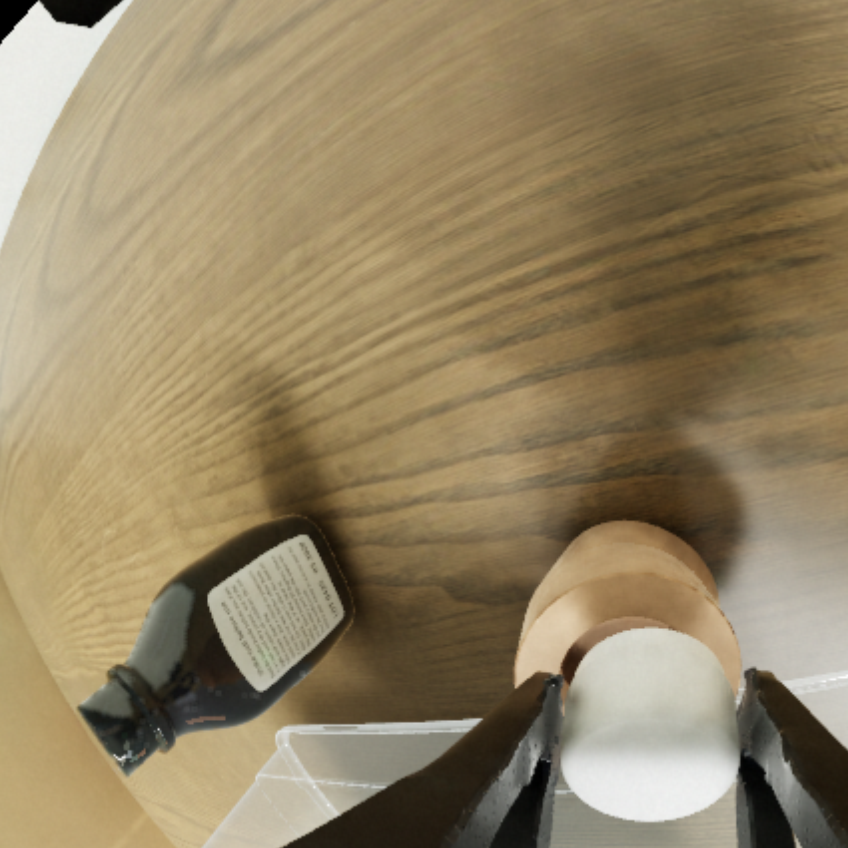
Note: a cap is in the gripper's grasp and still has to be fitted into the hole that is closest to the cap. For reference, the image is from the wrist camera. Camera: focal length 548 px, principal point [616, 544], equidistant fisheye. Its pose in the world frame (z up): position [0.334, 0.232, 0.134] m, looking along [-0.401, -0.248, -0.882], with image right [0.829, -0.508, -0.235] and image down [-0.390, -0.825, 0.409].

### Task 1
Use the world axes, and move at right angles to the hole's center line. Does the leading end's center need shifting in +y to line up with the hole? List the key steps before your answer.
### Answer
Move right ≈ -3.7 mm, along [0.89, -0.32, -0.33]
Move away from the camera ≈ 6.4 mm, along [-0.30, -0.95, 0.11]
y: -3.7 × -0.32 + 6.4 × -0.95 = -4.9 mm
Answer: No

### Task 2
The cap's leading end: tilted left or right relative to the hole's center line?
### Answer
Right

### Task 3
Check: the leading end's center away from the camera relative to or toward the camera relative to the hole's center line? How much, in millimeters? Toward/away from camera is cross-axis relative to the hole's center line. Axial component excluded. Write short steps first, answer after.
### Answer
Leading end at [650, 689], hole at [630, 682]
Gap along the axis ≈ 15.5 mm
Pushed straight in, it lands at [640, 654]
Its miss has a component of 25.6 px toward the camera
Scale that way ≈ 4.03 px/mm
Offset = 25.6 / 4.03 = 6.4 mm
Answer: 6.4 mm toward

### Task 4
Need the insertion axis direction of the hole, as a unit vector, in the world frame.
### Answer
[-0.35, 0.00, -0.94]

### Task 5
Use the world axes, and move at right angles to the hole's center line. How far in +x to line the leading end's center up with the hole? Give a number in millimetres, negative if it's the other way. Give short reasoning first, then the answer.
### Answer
Move right ≈ -3.7 mm, along [0.89, -0.32, -0.33]
Move away from the camera ≈ 6.4 mm, along [-0.30, -0.95, 0.11]
x: -3.7 × 0.89 + 6.4 × -0.3 = -5.2 mm
Answer: -5.2

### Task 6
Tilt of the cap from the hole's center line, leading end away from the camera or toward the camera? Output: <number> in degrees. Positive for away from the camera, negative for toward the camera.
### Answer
-10

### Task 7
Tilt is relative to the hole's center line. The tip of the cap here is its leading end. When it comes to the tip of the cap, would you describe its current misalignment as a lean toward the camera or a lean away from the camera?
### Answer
Toward

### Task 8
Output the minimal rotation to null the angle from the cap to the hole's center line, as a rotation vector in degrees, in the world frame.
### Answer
[-6, 11, 2]
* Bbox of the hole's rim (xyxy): [558, 616, 700, 741]
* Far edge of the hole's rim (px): [643, 739]
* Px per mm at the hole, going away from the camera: 3.9
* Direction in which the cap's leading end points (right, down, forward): [0.04, -0.43, 0.90]
